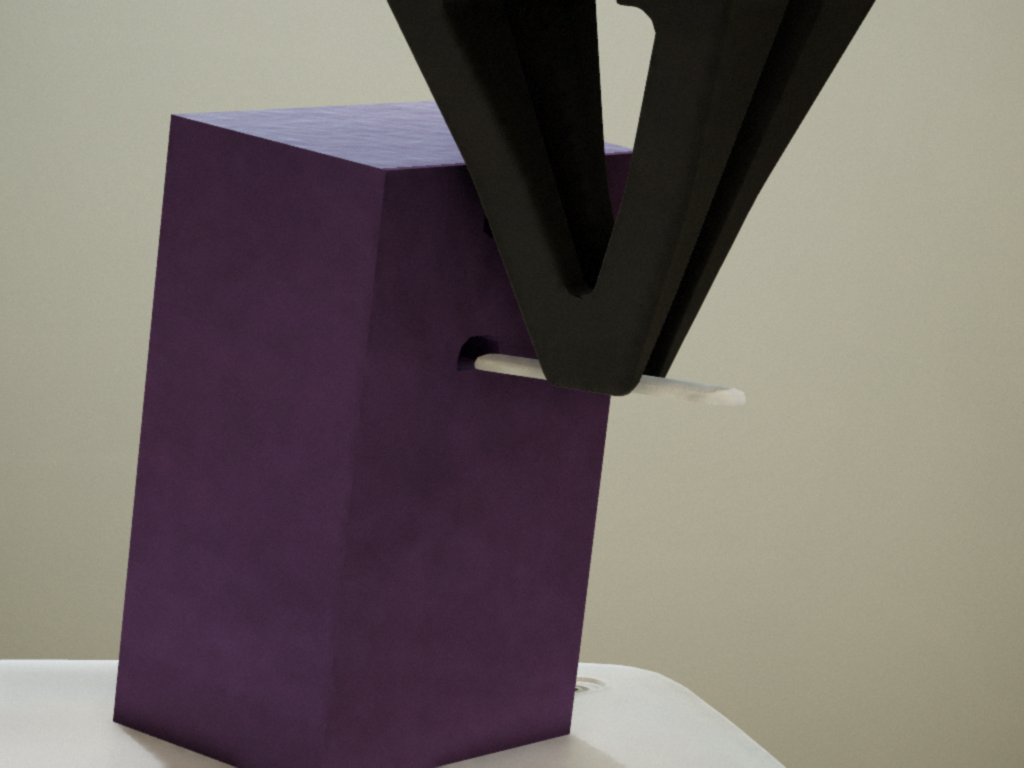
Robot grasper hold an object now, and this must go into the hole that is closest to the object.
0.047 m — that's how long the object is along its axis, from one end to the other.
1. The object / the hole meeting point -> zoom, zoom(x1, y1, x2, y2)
zoom(370, 280, 560, 470)
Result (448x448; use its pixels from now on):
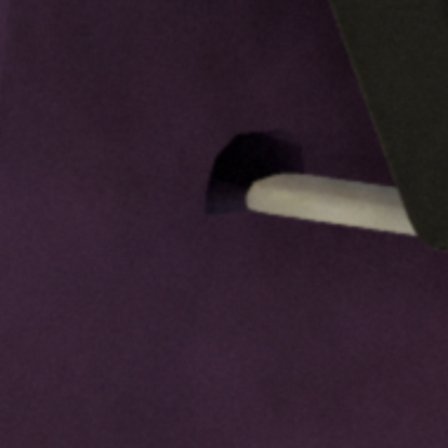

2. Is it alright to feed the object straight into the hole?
Not yet. Swing the object's rear end 7° toward the bottom of the picture and 6° toward the viewer, pivoting on its leading end. Shift the object 4.3 mm away from the viewer. Then push it straight in.

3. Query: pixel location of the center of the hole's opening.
[256, 170]

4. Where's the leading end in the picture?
[254, 187]

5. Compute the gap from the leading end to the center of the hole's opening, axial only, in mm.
3.8 mm

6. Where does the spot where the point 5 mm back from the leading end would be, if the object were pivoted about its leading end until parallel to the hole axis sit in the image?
[312, 204]

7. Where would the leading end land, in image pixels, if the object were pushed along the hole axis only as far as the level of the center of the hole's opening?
[211, 174]

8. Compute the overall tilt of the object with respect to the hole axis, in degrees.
9°
